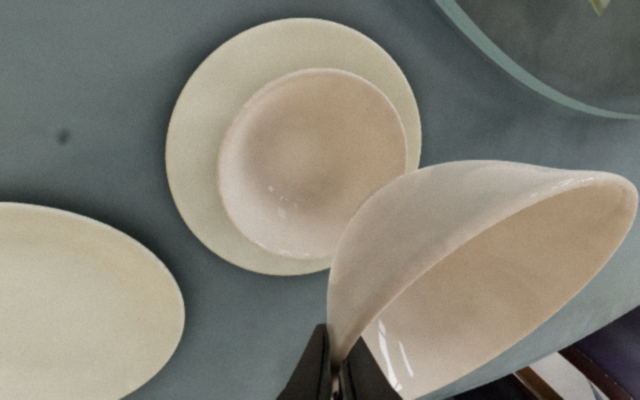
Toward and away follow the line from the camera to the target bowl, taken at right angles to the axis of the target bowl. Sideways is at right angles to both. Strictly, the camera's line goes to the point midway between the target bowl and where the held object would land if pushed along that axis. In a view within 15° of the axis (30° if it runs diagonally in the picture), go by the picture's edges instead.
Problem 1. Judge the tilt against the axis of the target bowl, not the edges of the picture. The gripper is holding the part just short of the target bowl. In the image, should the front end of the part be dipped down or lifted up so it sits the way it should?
down

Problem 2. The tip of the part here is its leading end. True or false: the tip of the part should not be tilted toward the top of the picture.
True

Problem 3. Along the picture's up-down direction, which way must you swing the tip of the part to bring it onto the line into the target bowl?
Downward

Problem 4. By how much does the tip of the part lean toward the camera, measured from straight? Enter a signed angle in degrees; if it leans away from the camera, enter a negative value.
10°

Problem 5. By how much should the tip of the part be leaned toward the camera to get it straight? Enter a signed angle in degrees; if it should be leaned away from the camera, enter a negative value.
-10°

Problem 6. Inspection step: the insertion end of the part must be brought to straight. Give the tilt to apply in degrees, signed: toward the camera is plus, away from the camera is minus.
-10°

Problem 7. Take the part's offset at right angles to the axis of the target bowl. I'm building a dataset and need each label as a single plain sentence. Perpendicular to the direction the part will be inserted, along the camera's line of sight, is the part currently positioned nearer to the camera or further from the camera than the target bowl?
It is positioned further from the camera.

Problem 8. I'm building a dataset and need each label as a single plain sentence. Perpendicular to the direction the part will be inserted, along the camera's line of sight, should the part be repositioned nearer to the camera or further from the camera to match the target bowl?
It should be repositioned nearer to the camera.
